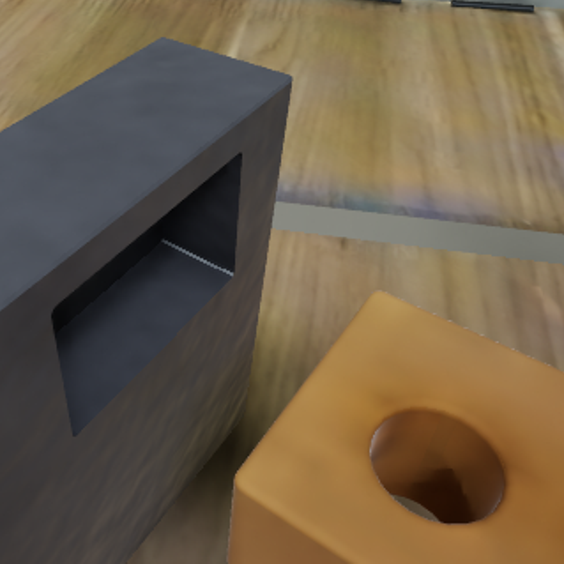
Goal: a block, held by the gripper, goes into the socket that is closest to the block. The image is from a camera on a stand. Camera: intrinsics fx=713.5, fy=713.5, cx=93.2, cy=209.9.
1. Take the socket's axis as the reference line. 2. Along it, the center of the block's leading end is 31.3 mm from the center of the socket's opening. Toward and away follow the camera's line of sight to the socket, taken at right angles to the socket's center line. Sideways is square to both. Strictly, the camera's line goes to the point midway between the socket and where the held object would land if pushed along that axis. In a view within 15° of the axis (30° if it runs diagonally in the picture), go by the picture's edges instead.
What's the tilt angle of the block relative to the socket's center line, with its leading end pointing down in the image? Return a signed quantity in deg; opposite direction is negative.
-0.6
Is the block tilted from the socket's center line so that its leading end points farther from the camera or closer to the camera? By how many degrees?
closer, 0.4°
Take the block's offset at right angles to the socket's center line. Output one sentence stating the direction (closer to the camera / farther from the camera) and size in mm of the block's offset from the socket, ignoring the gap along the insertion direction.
The block is 10.6 mm farther from the camera.
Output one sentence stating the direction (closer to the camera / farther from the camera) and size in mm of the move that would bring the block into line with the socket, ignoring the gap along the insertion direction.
Move it 10.6 mm closer to the camera.
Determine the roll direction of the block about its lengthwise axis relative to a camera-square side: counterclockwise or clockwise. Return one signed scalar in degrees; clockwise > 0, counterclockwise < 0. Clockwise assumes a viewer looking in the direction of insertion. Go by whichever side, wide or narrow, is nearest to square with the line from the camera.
+35.2
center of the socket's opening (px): (160, 289)
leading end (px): (301, 419)
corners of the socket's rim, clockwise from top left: (51, 309), (247, 145), (233, 276), (66, 446)
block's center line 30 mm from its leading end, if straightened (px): (476, 520)
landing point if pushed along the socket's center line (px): (159, 337)
